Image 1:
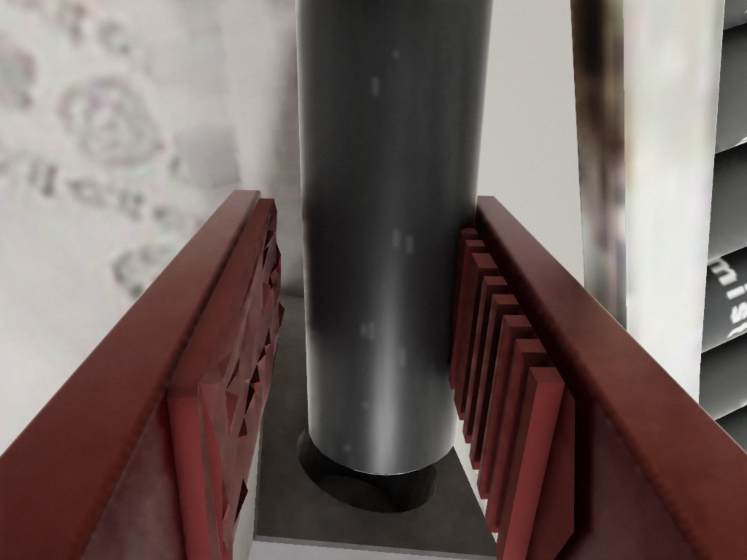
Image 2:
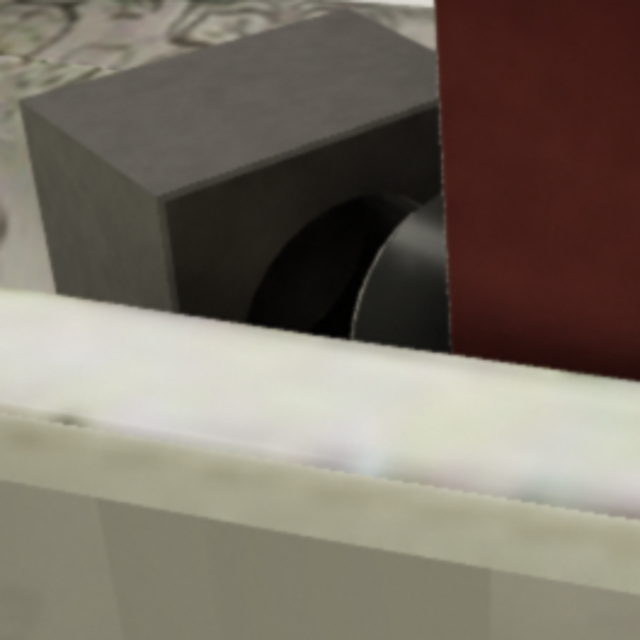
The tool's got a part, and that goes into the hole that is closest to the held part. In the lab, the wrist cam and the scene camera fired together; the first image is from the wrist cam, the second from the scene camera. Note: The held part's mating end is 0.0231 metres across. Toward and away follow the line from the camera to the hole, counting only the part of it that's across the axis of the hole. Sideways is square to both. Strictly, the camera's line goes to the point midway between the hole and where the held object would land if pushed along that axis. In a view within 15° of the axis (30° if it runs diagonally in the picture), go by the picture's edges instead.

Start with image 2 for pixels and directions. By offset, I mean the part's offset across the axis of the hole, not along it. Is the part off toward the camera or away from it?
toward

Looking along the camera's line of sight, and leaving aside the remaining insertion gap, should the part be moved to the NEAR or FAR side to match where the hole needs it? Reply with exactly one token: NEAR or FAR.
FAR
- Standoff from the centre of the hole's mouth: 9.4 mm
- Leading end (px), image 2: [419, 302]
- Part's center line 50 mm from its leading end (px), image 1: [393, 97]
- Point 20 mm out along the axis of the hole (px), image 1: [400, 357]
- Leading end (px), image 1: [383, 431]
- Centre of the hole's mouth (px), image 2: [352, 309]

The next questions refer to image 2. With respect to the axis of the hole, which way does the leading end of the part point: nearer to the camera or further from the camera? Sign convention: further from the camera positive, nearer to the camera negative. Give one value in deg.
-10

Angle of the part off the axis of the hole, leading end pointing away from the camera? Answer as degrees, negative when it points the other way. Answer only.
-10

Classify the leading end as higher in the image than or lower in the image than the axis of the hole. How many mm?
Higher, 4.2 mm
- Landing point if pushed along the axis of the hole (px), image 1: [367, 479]
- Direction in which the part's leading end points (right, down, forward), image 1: [-0.02, 0.93, 0.36]
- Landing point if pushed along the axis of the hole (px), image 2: [357, 261]
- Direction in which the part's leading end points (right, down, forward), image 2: [-0.87, -0.32, 0.37]

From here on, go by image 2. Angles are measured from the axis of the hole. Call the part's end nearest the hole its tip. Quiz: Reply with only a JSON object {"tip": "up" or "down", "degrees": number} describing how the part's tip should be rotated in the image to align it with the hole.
{"tip": "up", "degrees": 10}
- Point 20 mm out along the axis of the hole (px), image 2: [487, 402]
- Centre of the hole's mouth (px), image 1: [368, 458]
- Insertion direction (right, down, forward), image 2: [-0.73, -0.41, 0.55]

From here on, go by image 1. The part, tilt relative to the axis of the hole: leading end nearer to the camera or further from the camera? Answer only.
Further
